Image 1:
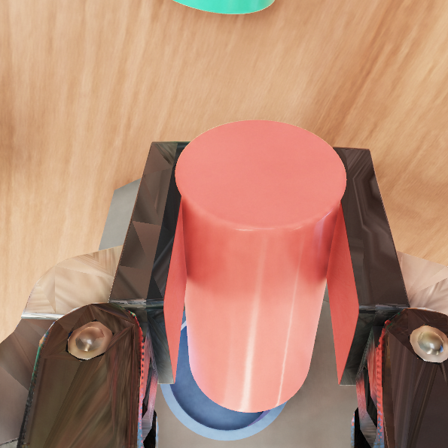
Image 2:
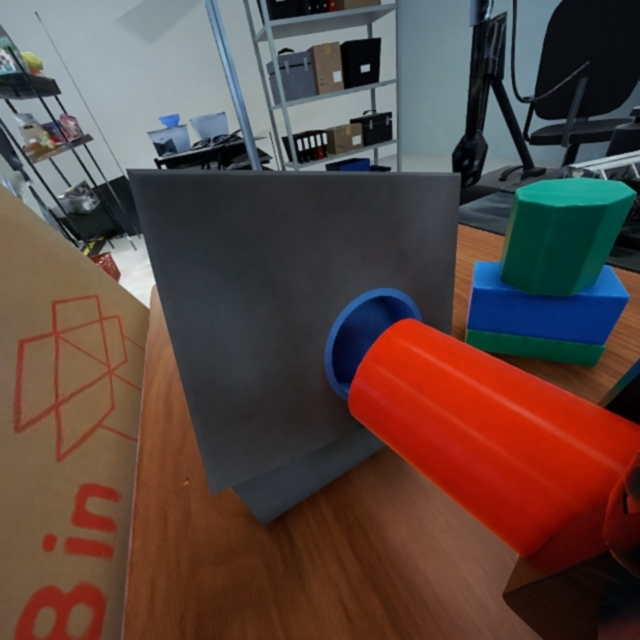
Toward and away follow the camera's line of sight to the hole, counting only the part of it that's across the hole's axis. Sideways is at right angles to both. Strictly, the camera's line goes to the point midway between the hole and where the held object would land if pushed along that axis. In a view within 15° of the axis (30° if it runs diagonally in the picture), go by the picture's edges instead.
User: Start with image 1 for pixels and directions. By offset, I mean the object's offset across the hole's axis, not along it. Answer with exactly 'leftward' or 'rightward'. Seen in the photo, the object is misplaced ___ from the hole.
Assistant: rightward

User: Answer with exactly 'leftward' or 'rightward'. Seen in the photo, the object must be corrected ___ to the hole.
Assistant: leftward

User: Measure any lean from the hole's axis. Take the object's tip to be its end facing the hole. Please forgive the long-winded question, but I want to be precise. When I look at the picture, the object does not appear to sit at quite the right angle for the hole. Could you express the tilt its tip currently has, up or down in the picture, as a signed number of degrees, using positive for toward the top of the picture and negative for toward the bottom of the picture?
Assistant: -19.3°

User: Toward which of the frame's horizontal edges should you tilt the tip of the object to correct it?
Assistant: Toward the top edge

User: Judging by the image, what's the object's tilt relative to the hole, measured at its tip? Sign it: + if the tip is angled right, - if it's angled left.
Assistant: 10.2°

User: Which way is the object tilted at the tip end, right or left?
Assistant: Right

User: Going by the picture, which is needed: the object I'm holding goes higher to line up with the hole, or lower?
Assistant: lower

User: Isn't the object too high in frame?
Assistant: Yes
